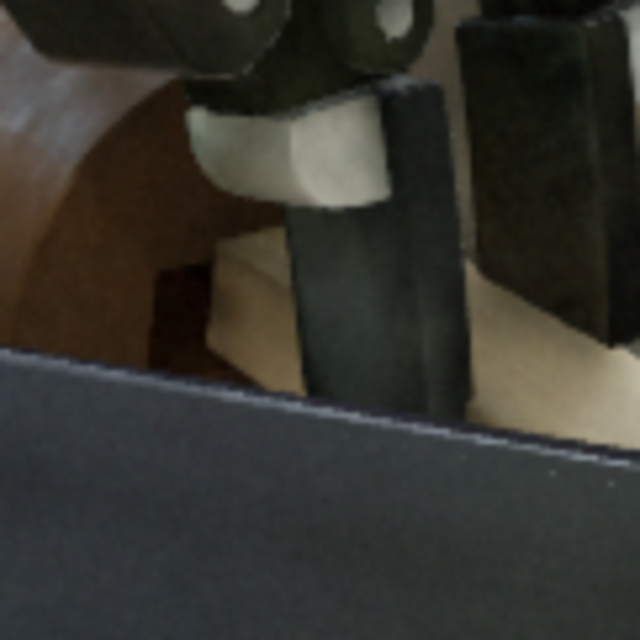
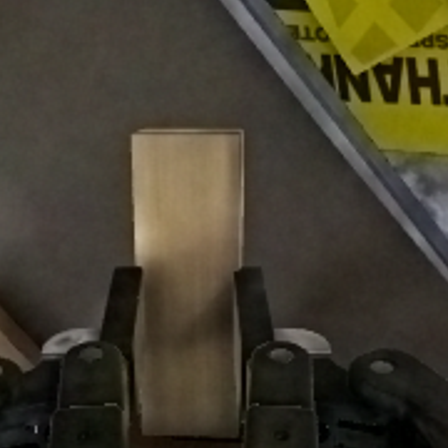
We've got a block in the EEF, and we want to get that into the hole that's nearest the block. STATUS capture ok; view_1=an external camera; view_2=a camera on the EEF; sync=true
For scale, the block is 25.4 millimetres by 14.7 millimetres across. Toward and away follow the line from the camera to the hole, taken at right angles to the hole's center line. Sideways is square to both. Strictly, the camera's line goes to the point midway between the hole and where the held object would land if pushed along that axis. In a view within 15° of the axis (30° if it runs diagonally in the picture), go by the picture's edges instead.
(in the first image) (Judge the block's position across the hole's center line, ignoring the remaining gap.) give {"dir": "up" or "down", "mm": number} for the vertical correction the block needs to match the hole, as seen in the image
{"dir": "down", "mm": 7.8}
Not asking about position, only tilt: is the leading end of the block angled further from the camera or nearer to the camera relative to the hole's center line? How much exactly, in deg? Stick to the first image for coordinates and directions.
Nearer, 1°
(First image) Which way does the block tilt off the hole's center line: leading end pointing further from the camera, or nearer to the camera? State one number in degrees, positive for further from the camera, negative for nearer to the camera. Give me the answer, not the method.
-1
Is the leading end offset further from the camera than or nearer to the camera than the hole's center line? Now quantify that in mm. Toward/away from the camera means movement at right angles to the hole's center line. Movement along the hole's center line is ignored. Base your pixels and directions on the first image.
Further, 1.2 mm
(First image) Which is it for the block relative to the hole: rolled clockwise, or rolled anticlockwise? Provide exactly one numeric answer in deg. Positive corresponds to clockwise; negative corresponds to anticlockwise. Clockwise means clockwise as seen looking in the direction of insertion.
-3
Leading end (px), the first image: (286, 274)
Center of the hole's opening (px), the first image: (234, 312)
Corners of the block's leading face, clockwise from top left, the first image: (213, 240), (363, 203), (351, 304), (204, 347)
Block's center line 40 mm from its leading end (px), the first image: (505, 412)
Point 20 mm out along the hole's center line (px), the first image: (330, 377)
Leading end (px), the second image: (192, 425)
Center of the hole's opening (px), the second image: (214, 428)
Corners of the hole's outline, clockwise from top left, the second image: (171, 413), (264, 418), (261, 445), (160, 438)
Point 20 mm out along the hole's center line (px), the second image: (215, 361)
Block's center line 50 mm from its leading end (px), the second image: (190, 241)
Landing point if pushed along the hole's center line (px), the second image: (192, 436)
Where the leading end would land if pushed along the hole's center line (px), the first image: (270, 264)
